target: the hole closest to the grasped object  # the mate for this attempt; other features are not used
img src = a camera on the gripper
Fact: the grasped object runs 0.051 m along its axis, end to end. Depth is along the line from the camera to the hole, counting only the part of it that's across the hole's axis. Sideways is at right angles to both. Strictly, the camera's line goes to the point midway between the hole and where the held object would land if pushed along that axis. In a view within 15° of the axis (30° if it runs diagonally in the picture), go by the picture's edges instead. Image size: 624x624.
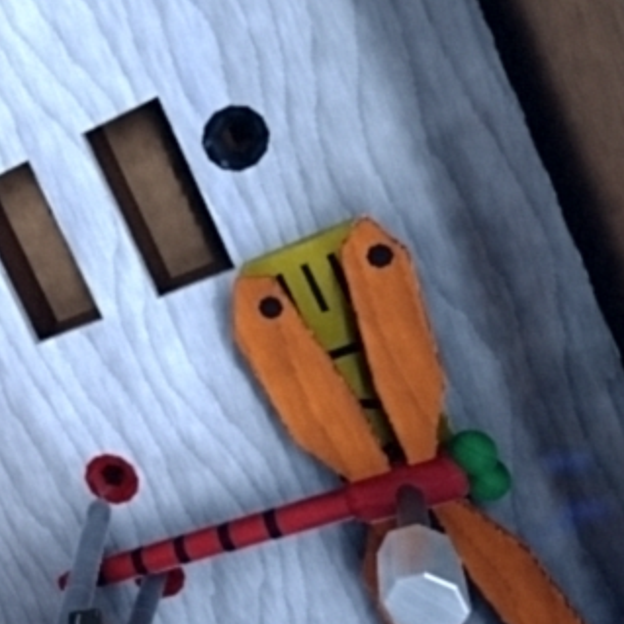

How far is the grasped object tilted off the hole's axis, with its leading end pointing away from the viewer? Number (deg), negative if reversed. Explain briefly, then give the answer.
Leading end at (101, 501)
20 mm back along its center line: (84, 572)
If it were straight, that would be at (65, 572)
The difference has a component of 8.8 px toward the viewer
At about 5.56 px/mm, that's 8.8 / 5.56 = 1.6 mm
Its tail end leans asin(1.6 / 20) = 5° that way, so its leading end points away from the viewer
Answer: 5
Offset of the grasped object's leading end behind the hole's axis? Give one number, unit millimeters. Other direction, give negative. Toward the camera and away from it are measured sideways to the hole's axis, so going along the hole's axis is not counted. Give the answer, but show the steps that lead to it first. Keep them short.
Leading end at (101, 501), hole at (111, 479)
Gap along the axis ≈ 11.9 mm
Pushed straight in, it lands at (119, 467)
Its miss has a component of 13.4 px toward the viewer
Scale that way ≈ 4.74 px/mm
Offset = 13.4 / 4.74 = 2.8 mm
Answer: -2.8
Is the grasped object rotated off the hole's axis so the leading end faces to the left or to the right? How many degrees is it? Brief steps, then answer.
Leading end at (101, 501)
20 mm back along its center line: (84, 572)
If it were straight, that would be at (65, 572)
The difference has a component of 16.5 px to the right
At about 7.08 px/mm, that's 16.5 / 7.08 = 2.3 mm
Its tail end leans asin(2.3 / 20) = 7° that way, so its leading end points to the left
Answer: left, 7 deg
